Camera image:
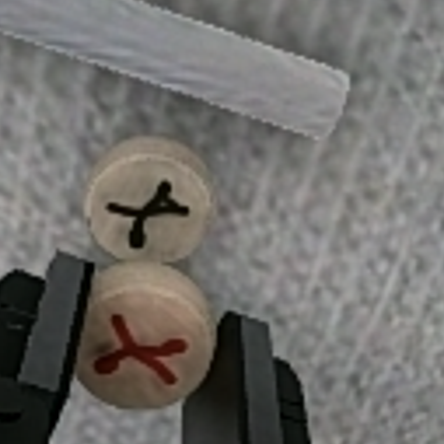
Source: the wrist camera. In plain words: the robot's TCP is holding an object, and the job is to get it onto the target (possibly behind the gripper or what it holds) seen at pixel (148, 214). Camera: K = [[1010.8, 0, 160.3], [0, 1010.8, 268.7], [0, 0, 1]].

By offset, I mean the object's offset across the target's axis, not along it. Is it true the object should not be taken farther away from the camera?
Yes
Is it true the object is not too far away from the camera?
No
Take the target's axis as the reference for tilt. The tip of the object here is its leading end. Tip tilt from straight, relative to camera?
5° away from the camera.
